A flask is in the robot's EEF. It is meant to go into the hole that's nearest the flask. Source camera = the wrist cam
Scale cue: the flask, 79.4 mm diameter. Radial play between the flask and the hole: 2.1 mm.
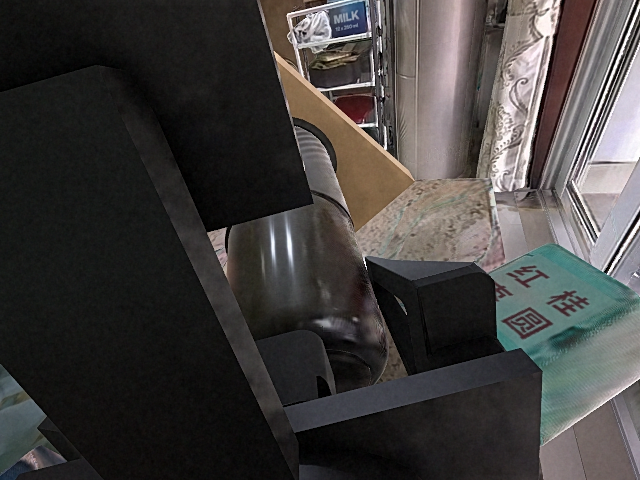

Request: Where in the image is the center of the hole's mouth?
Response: (285, 168)
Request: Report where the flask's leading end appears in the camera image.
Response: (282, 172)
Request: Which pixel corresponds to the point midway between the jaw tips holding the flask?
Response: (298, 288)
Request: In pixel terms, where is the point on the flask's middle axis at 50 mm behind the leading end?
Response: (287, 205)
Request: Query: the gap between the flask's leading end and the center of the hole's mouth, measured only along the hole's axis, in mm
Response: 29.8 mm
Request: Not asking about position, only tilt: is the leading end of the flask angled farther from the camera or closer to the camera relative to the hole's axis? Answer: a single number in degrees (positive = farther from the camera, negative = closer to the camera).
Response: 4
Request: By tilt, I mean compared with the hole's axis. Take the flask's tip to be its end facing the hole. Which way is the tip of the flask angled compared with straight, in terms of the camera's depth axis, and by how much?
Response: Away from the camera, 4°
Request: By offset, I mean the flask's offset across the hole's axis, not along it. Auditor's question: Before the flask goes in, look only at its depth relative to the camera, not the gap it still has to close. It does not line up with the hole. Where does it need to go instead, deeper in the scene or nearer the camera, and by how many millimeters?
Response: Deeper in the scene, 12.6 mm
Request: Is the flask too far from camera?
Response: No
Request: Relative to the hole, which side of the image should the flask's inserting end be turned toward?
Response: Right
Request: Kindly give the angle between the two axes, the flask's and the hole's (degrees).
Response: 5°
